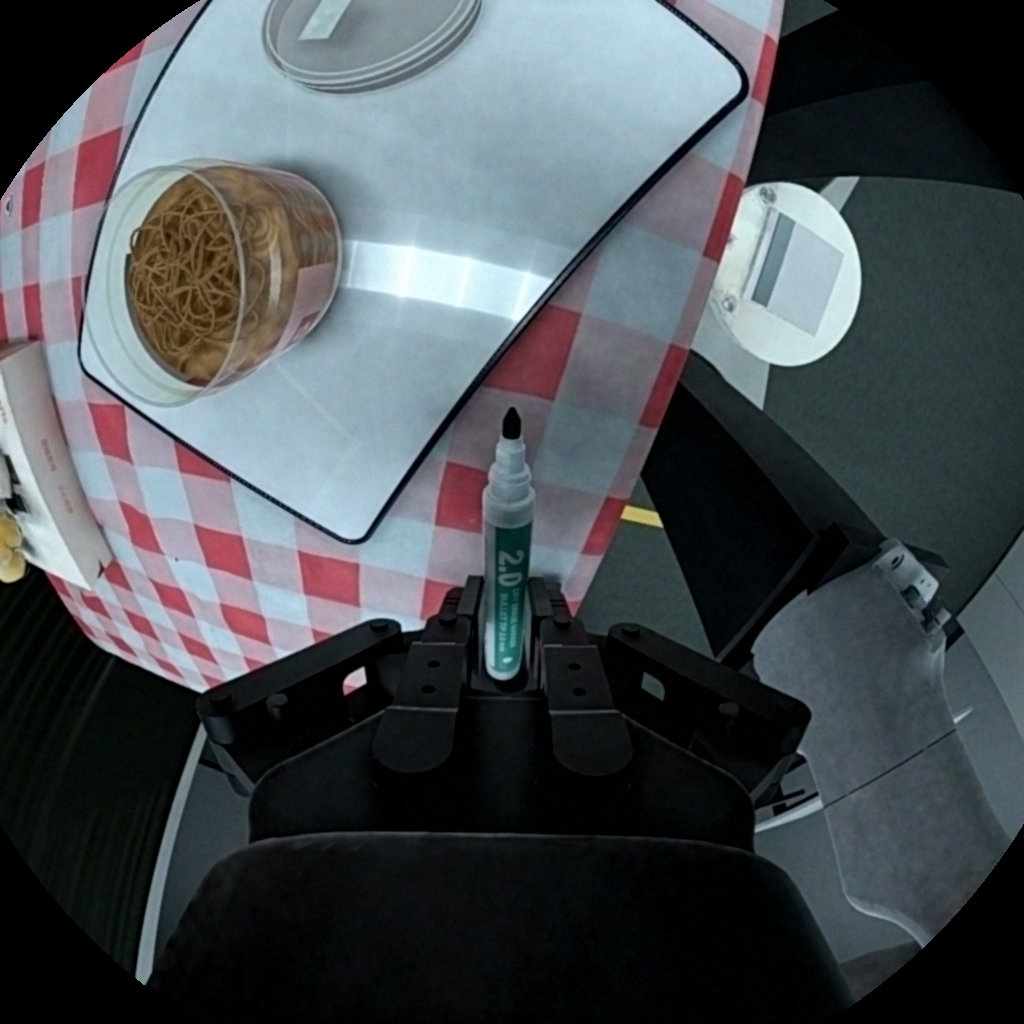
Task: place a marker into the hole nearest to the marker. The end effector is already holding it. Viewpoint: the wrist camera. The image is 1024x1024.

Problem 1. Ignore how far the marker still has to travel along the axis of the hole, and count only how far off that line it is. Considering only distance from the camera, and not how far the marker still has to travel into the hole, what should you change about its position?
Move it closer to the camera
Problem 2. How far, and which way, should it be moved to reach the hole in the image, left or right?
3.9 mm right
